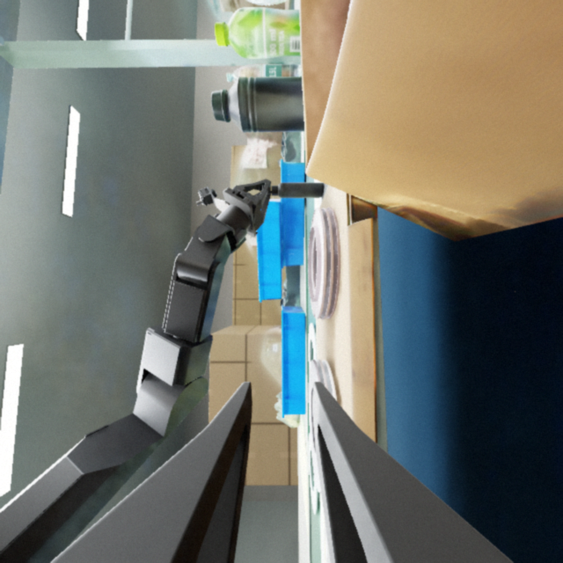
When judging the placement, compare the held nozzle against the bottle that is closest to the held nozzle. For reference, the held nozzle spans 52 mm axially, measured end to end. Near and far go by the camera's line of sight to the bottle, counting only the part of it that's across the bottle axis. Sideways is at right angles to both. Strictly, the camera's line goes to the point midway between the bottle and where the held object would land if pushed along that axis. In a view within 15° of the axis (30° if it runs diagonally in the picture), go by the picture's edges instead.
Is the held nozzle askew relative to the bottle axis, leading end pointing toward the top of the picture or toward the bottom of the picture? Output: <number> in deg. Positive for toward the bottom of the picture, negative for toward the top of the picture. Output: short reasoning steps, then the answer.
Leading end at [270, 187]
20 mm back along its center line: [261, 187]
If it were straight, that would be at [261, 187]
The difference has a component of 0.0 px toward the top of the picture
At about 0.49 px/mm, that's 0.0 / 0.49 = 0.0 mm
Its tail end leans asin(0.0 / 20) = 0° that way
So: 0

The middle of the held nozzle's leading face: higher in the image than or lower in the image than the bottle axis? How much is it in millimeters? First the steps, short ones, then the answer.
Leading end at [270, 187], bottle at [271, 190]
Gap along the axis ≈ 2.2 mm
Pushed straight on, it lands at [271, 187]
Its miss has a component of 3.1 px toward the top of the picture
Scale that way ≈ 0.49 px/mm
Offset = 3.1 / 0.49 = 6.3 mm
So: 6.3 mm higher
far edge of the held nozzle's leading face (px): [270, 187]
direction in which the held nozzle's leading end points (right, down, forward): [1.00, -0.01, 0.01]
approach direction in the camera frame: [1.00, -0.01, -0.01]
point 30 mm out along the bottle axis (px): [257, 190]
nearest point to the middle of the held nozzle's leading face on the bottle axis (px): [270, 190]
